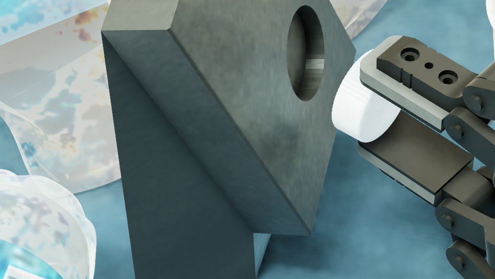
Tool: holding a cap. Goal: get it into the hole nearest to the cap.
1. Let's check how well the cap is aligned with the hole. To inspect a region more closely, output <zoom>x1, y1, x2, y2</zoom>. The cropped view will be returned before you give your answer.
<zoom>190, 0, 440, 250</zoom>
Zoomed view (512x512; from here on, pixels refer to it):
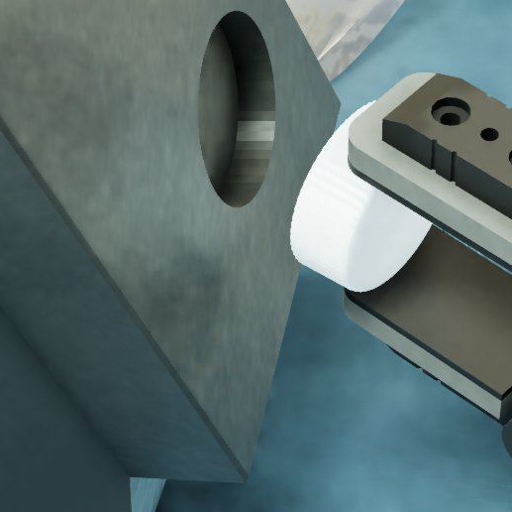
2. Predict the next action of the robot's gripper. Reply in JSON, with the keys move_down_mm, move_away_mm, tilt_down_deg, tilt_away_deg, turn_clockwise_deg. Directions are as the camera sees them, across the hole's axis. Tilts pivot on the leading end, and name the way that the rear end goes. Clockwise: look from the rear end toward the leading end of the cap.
{"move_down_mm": -12.5, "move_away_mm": -4.3, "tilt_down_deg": -26, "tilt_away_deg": 5, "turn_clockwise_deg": 0}
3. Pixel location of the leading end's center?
[345, 182]
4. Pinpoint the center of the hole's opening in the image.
[237, 109]
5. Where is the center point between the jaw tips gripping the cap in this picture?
[406, 208]
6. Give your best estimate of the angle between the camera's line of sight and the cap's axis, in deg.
67°
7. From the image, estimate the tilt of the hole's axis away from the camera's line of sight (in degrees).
67°
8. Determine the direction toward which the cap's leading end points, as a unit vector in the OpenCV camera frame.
[-0.77, -0.46, 0.44]
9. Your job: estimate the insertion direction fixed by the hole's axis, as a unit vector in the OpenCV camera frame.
[-0.90, -0.02, 0.43]
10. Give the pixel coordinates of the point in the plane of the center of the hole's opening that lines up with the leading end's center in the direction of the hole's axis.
[247, 181]
